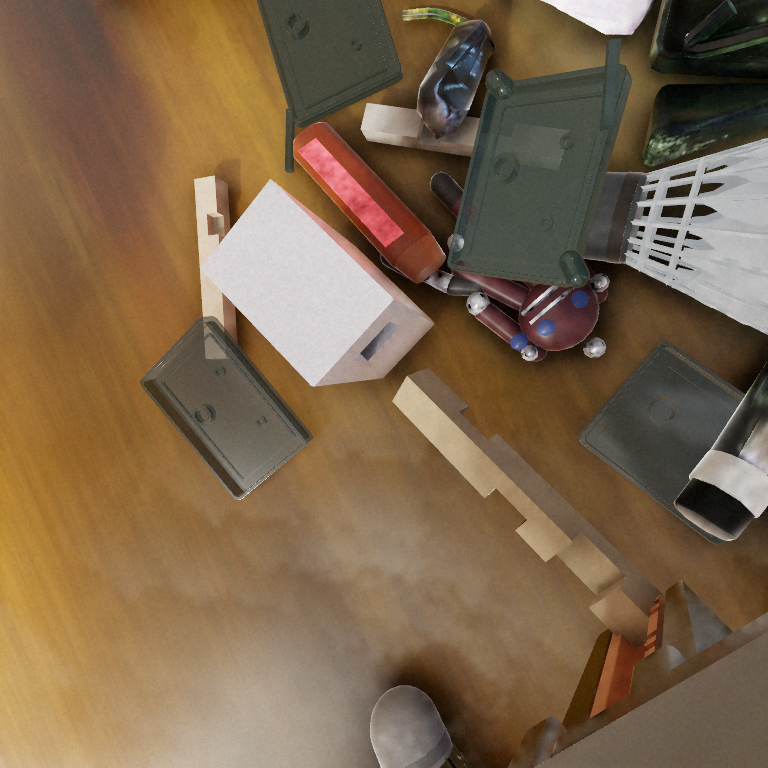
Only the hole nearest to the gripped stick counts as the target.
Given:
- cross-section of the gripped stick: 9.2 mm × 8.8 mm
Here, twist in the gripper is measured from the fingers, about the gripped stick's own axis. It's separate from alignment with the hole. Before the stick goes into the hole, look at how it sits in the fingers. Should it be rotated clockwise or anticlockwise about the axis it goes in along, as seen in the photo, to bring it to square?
It should be rotated clockwise.

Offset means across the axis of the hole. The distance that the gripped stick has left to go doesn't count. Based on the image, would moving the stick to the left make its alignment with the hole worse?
Yes

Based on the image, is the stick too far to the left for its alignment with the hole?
Yes

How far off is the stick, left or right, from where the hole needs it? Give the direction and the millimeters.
1.7 mm left

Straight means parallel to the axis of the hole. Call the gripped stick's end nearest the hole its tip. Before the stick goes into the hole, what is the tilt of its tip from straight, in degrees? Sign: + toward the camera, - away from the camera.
-13°

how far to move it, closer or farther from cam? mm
farther, 6.1 mm

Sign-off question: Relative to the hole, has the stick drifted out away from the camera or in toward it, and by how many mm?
In toward the camera, 6.1 mm

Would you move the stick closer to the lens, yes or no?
No

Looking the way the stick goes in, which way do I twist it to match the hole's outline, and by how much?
Clockwise, 29°

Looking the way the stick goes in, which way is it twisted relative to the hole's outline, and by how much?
Counterclockwise, 29°
